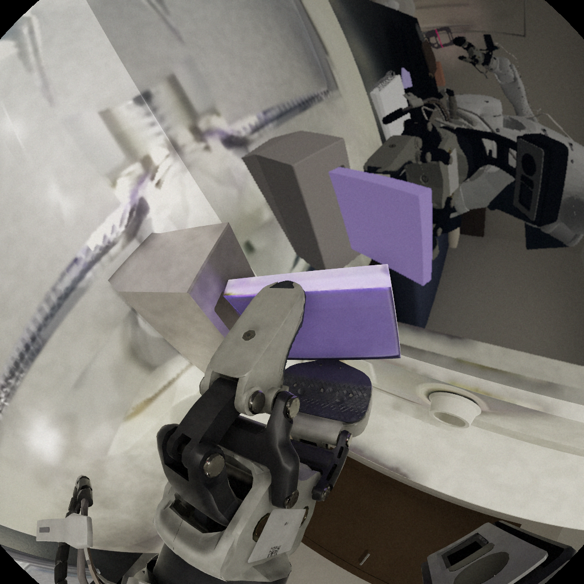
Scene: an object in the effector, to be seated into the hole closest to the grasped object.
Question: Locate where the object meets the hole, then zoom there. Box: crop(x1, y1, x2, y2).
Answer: crop(180, 200, 480, 500)
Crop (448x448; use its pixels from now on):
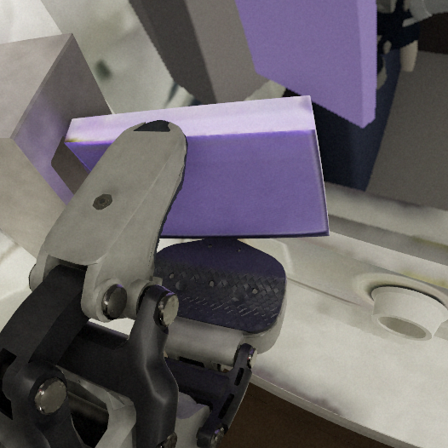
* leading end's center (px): (117, 187)
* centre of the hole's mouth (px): (98, 207)
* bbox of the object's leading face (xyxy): [64, 119, 156, 235]
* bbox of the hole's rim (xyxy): [54, 136, 129, 256]
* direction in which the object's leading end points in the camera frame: [-0.90, 0.08, 0.43]
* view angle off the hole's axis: 61°
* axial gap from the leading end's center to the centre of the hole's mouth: 7.3 mm
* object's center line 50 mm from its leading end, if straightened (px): (244, 194)
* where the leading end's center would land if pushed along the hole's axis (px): (101, 186)

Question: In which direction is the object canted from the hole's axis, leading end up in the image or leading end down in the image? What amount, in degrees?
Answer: down, 4°

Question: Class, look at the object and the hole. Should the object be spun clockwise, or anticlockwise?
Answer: clockwise

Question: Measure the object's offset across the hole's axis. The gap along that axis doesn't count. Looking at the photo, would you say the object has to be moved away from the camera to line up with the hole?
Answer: No

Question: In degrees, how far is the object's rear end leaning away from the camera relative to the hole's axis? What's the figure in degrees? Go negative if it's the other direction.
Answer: -7

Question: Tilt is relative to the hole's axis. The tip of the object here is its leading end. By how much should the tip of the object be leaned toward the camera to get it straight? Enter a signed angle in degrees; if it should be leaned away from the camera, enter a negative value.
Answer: 7°

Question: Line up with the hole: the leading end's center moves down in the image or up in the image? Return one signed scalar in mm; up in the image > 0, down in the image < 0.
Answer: -8.3

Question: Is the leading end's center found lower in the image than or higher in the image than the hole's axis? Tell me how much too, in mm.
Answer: higher, 8.3 mm
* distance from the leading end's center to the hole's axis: 8.5 mm
